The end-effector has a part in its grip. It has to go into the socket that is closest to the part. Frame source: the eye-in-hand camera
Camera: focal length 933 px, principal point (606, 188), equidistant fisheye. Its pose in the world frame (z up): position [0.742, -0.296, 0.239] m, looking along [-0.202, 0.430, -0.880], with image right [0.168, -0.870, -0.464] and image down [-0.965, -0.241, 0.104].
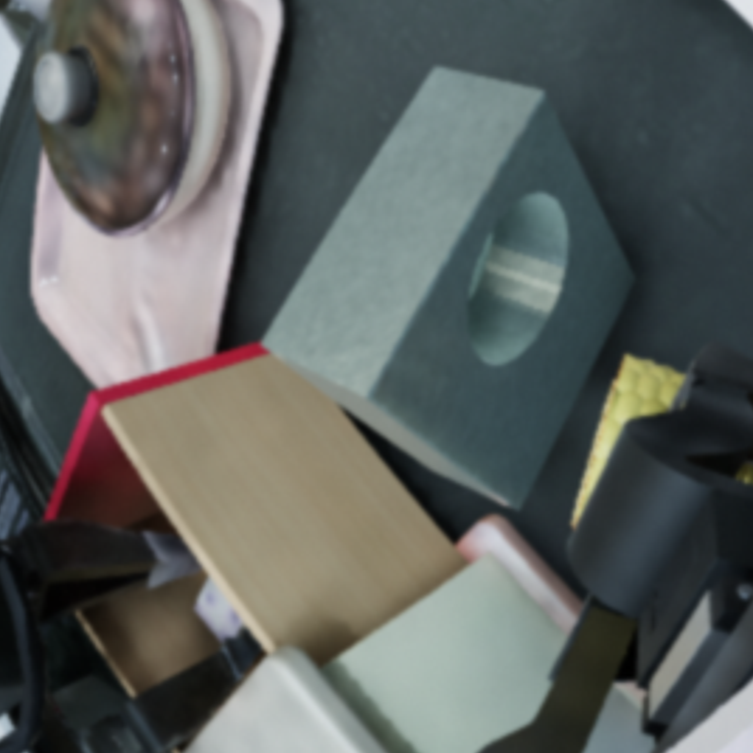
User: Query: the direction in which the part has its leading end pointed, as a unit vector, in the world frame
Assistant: [0.08, 0.94, 0.35]
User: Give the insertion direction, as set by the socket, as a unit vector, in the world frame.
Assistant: [0.00, 1.00, 0.00]
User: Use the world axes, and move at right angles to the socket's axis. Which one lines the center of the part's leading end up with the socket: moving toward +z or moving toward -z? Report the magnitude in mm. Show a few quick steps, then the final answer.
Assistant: Move toward the bottom of the picture ≈ -27.8 mm, along [-0.91, 0.00, 0.42]
Move away from the viewer ≈ 24.7 mm, along [-0.42, 0.00, -0.91]
z: -27.8 × 0.42 + 24.7 × -0.91 = -34.2 mm
Answer: -z, 34.2 mm
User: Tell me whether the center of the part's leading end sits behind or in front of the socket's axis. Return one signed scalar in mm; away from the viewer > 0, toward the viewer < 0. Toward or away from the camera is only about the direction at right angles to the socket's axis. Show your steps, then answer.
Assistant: Leading end at (593, 452), socket at (521, 279)
Gap along the axis ≈ 40.4 mm
Pushed straight in, it lands at (420, 379)
Its miss has a component of 58.8 px toward the viewer
Scale that way ≈ 2.38 px/mm
Offset = 58.8 / 2.38 = 24.7 mm
Answer: -24.7
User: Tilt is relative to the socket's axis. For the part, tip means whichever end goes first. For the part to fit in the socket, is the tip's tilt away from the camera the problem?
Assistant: No
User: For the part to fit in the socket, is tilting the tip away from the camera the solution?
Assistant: Yes
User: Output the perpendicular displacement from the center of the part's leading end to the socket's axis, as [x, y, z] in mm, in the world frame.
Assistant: [14.7, 0.0, -34.2]
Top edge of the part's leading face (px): (621, 352)
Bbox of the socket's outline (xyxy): [467, 192, 568, 364]
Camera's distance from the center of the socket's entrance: 21.2 cm
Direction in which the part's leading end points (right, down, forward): [-0.96, -0.26, 0.08]
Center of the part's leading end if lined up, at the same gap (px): (682, 334)
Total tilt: 21 degrees
